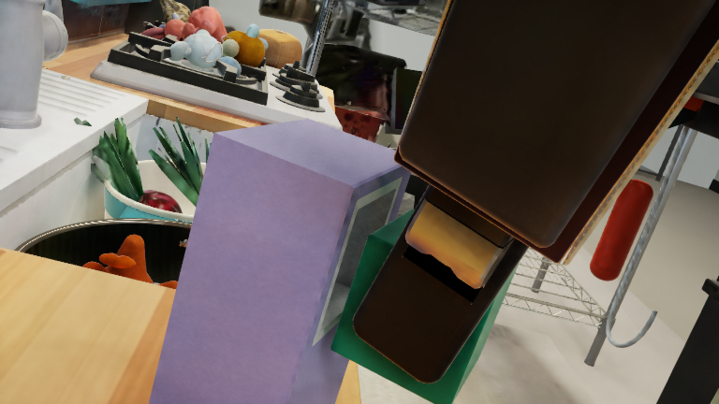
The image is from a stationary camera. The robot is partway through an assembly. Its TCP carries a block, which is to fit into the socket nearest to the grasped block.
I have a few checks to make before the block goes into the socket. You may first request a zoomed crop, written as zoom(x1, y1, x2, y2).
zoom(260, 144, 520, 404)
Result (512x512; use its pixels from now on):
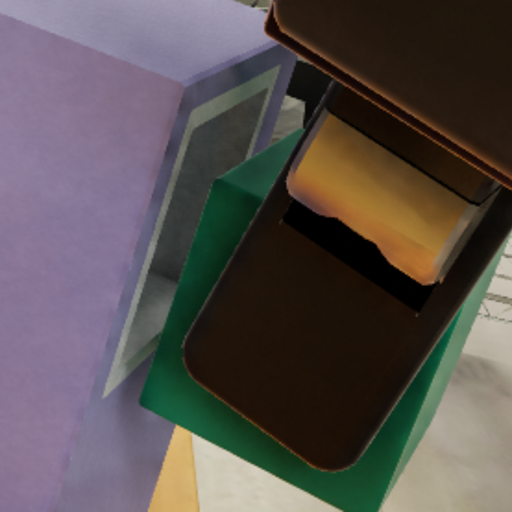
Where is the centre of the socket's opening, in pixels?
[197, 220]
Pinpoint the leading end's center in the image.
[221, 258]
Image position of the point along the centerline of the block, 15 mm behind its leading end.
[334, 311]
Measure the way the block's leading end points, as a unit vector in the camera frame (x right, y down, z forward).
[-0.87, -0.39, 0.29]
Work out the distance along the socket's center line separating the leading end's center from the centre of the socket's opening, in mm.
4
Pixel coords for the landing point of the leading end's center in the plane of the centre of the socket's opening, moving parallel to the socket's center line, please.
[189, 244]
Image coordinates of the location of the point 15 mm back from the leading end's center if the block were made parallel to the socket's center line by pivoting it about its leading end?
[337, 306]
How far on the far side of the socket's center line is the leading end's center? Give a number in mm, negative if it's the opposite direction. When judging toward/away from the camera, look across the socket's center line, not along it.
1
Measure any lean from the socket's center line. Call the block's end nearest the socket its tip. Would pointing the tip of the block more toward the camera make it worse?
No
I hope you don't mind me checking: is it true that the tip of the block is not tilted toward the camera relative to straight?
Yes
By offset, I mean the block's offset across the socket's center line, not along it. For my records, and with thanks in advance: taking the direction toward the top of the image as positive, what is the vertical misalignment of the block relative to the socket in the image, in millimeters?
-3 mm
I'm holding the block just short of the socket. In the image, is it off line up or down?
down
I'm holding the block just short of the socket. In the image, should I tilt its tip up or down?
Down
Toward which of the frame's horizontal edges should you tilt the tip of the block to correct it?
Toward the bottom edge
